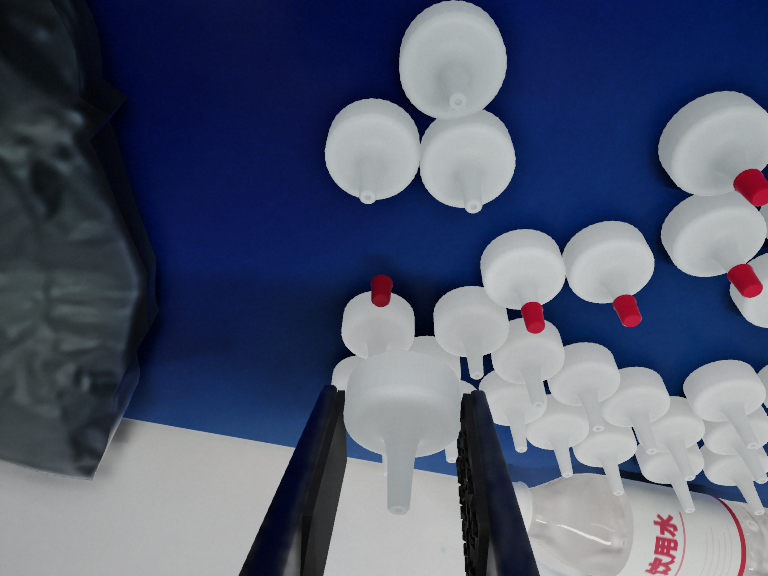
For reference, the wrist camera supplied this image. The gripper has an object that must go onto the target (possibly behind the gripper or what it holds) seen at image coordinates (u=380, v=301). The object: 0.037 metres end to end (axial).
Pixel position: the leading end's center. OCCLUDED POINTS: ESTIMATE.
(403, 388)
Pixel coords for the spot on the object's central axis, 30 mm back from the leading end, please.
(399, 482)
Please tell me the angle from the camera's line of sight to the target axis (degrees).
42°
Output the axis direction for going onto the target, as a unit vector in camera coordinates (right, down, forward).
[0.04, -0.65, 0.75]
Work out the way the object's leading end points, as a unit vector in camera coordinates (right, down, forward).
[0.06, -0.65, 0.76]
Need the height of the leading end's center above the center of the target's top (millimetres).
42.3 mm
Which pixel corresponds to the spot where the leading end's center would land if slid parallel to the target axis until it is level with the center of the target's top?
(405, 293)
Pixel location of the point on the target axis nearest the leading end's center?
(374, 396)
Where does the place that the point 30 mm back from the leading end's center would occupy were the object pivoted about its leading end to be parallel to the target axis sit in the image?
(402, 483)
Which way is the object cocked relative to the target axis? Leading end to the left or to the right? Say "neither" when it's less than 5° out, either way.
neither
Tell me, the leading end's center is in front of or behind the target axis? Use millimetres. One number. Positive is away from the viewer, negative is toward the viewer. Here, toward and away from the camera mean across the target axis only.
-4.4
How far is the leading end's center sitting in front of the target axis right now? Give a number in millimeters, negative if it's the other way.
+4.4
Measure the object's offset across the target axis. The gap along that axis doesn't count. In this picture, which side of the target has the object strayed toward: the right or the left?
It has strayed toward the right.
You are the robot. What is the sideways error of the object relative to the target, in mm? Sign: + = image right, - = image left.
+8.5 mm
